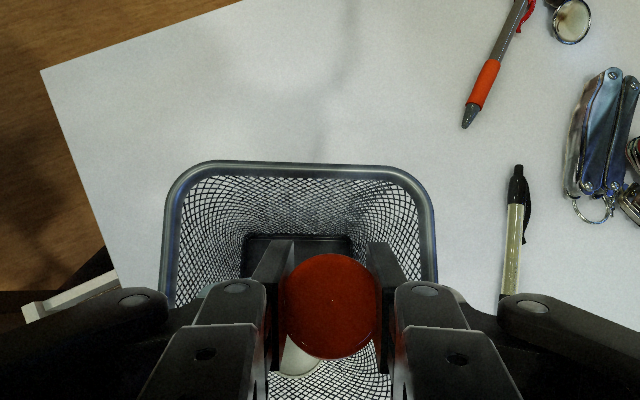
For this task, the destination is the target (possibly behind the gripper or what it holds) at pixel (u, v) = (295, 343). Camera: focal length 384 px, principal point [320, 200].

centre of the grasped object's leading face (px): [330, 314]
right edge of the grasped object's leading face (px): [373, 313]

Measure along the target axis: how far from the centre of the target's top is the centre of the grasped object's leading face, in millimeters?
Unclear from nearly end-on: about 12 to 28 mm. A look from the side would settle it.
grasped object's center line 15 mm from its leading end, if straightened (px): [336, 319]
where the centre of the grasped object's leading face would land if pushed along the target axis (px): [324, 309]

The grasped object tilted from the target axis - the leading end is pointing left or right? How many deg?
5 deg right

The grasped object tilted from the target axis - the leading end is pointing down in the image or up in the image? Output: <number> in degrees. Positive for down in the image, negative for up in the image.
12

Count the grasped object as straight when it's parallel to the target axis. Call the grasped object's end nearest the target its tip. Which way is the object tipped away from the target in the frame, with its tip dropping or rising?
dropping

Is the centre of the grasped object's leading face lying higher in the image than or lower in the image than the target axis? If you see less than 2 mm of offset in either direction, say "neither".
higher

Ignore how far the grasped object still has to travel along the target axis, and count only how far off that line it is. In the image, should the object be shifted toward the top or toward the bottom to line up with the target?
Toward the bottom
